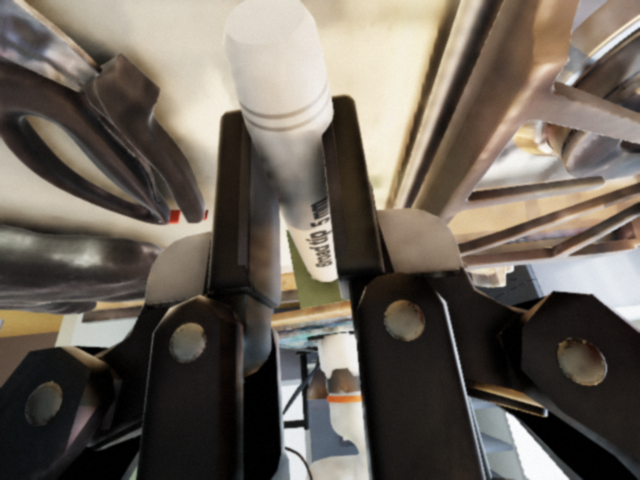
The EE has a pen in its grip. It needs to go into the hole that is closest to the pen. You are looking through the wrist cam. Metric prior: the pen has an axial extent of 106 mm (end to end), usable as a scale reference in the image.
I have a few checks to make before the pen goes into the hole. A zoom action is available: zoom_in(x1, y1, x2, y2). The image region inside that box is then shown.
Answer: zoom_in(230, 180, 420, 370)
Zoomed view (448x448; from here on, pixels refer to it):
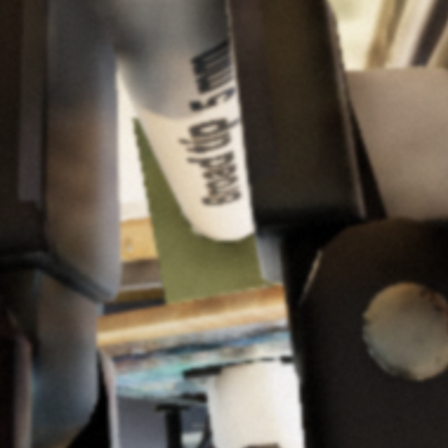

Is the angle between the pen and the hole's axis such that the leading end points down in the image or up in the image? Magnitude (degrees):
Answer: Down, 20.2 deg

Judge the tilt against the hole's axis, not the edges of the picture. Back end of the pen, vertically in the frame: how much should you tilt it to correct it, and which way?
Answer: 20.2°, down

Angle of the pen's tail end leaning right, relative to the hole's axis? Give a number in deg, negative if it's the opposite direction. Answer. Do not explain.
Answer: -3.9

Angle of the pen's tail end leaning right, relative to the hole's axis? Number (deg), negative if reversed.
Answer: -3.9

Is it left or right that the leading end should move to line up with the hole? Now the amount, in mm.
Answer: Left, 0.2 mm

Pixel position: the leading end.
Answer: (226, 197)

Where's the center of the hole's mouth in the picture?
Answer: (225, 199)

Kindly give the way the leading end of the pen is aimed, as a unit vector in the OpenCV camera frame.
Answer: [0.10, 0.39, 0.92]

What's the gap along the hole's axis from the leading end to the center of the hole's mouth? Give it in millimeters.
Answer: Can't tell exactly from nearly end-on: probably 0 to 8 mm. A look from the side would help.

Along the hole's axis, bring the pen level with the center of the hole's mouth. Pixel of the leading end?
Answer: (226, 196)
